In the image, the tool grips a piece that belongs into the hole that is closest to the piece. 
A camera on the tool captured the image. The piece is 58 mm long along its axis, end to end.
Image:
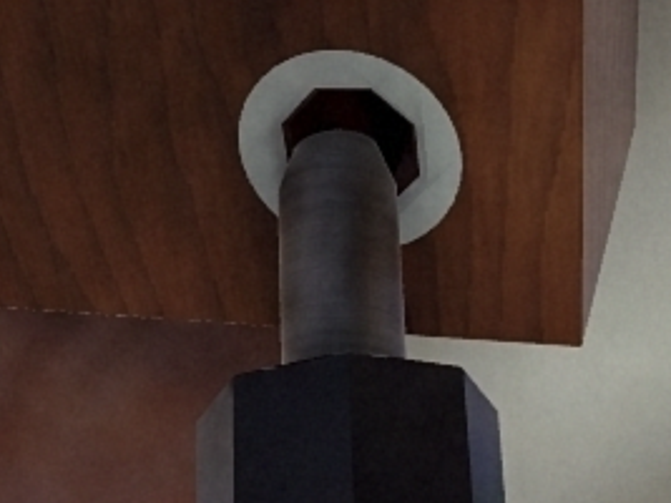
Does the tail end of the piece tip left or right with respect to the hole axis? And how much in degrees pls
Right, 24.0°
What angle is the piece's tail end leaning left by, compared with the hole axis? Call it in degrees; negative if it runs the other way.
-24.0
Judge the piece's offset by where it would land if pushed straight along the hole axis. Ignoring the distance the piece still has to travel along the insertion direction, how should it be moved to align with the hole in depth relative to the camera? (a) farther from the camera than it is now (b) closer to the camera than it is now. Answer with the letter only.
a
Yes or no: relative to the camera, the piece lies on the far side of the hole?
No
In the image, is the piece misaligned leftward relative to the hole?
Yes
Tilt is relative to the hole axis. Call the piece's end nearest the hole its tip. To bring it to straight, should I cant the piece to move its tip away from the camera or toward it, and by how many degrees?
Tip away from the camera, 17.0°
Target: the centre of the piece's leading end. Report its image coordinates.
[335, 152]
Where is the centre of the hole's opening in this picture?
[347, 155]
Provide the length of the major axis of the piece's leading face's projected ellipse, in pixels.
97 px
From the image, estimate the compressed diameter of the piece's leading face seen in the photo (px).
54 px
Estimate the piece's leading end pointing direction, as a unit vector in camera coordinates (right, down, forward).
[-0.01, -0.94, 0.33]
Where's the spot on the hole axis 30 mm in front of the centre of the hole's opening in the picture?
[239, 381]
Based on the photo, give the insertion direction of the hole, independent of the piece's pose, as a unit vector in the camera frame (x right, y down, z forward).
[0.32, -0.71, 0.63]
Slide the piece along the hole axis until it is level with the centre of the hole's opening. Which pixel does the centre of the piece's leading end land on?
[342, 136]
